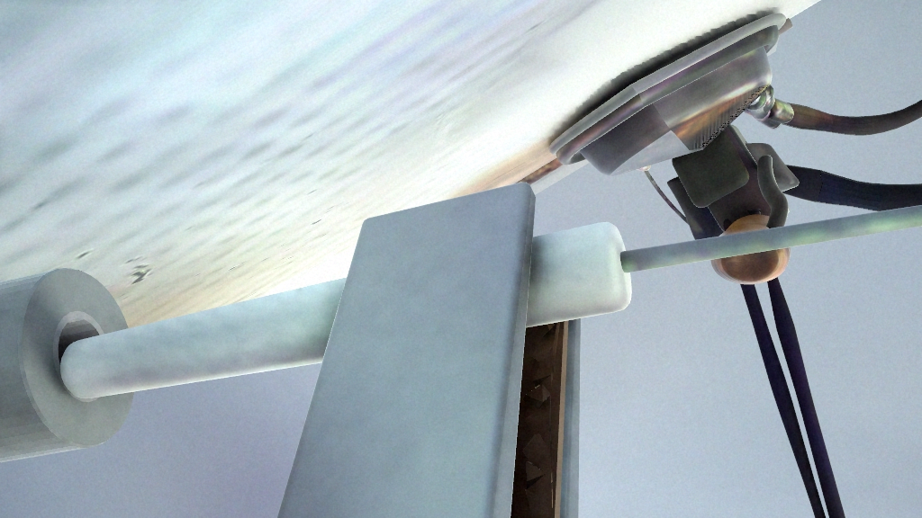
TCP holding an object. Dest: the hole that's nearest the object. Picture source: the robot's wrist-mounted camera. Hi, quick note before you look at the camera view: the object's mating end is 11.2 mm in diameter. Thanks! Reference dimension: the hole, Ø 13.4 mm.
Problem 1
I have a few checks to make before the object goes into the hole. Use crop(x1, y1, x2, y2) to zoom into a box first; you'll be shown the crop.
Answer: crop(10, 178, 350, 518)
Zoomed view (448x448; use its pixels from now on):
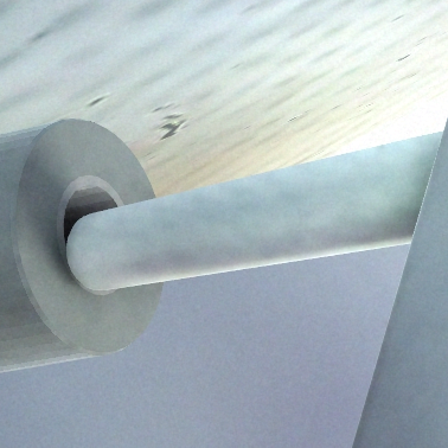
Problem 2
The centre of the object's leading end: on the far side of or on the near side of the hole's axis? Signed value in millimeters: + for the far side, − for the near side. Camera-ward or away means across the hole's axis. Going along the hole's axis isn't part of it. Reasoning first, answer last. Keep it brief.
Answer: Leading end at [87, 253], hole at [96, 234]
Gap along the axis ≈ 1.4 mm
Pushed straight in, it lands at [78, 255]
Its miss has a component of 21.4 px to the near side
Scale that way ≈ 4.75 px/mm
Offset = 21.4 / 4.75 = 4.5 mm
Answer: -4.5
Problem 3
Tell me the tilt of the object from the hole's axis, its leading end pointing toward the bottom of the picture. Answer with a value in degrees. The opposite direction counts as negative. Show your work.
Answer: Leading end at [87, 253]
30 mm back along its center line: [284, 216]
If it were straight, that would be at [291, 214]
The difference has a component of 0.8 px toward the bottom of the picture
At about 8.09 px/mm, that's 0.8 / 8.09 = 0.1 mm
Its tail end leans asin(0.1 / 30) = 0° that way
Answer: 0
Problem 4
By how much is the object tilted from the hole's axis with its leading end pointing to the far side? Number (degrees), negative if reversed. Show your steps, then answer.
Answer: Leading end at [87, 253]
30 mm back along its center line: [284, 216]
If it were straight, that would be at [291, 214]
The difference has a component of 7.0 px to the near side
At about 3.96 px/mm, that's 7.0 / 3.96 = 1.8 mm
Its tail end leans asin(1.8 / 30) = 3° that way, so its leading end points to the far side
Answer: +3
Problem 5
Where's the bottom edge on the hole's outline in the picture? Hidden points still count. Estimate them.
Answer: [105, 284]
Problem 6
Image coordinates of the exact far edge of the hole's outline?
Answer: [126, 229]
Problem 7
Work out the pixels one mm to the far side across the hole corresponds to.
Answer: 4.6
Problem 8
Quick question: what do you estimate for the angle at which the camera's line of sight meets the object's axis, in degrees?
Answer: 51 deg
